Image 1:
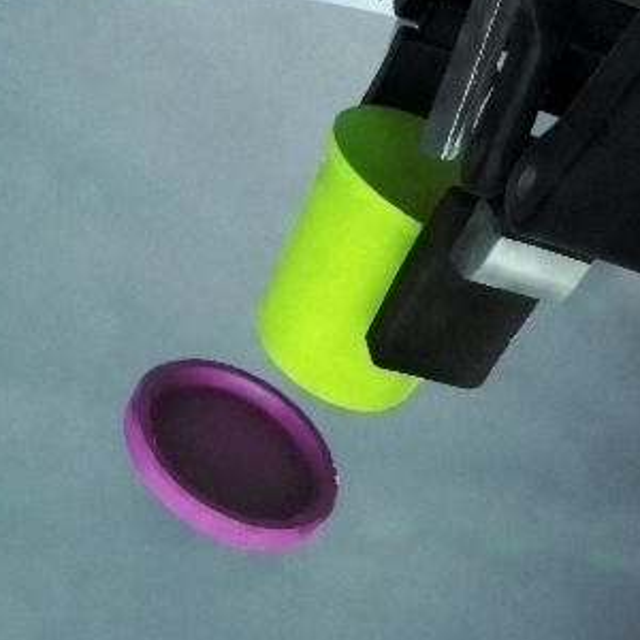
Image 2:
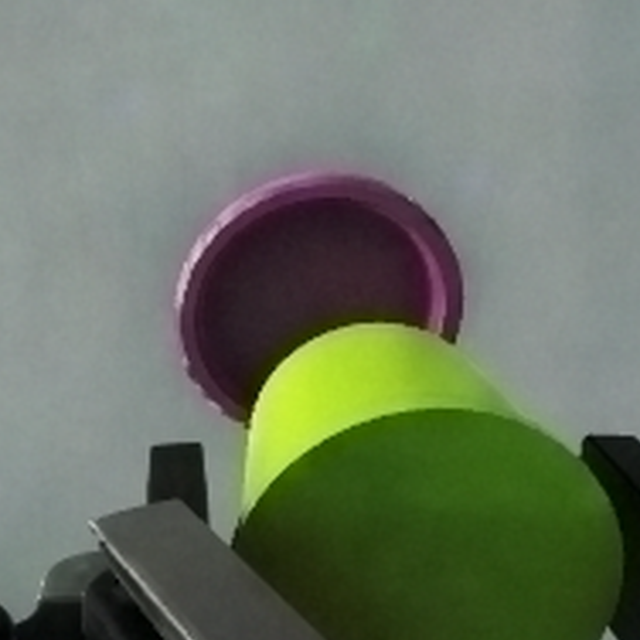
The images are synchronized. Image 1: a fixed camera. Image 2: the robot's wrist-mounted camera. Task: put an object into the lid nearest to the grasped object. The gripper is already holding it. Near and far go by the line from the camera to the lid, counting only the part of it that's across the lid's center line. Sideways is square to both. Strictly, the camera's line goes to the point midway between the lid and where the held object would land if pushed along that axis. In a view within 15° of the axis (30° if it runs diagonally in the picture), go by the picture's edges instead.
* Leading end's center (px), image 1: (331, 350)
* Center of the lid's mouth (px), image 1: (237, 439)
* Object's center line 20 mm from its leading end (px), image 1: (374, 276)
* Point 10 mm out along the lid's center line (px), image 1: (256, 406)
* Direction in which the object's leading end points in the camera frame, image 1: [-0.38, 0.76, 0.53]
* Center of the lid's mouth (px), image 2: (318, 313)
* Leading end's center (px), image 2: (369, 428)
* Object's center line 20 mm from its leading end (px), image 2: (396, 483)
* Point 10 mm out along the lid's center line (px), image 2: (326, 332)
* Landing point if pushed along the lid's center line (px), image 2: (345, 368)
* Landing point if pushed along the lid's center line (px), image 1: (278, 435)
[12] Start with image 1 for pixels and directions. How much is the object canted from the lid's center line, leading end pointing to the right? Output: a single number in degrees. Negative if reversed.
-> 1
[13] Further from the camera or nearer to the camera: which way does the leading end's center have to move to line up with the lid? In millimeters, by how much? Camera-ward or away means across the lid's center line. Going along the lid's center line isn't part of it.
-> Nearer, 8.8 mm
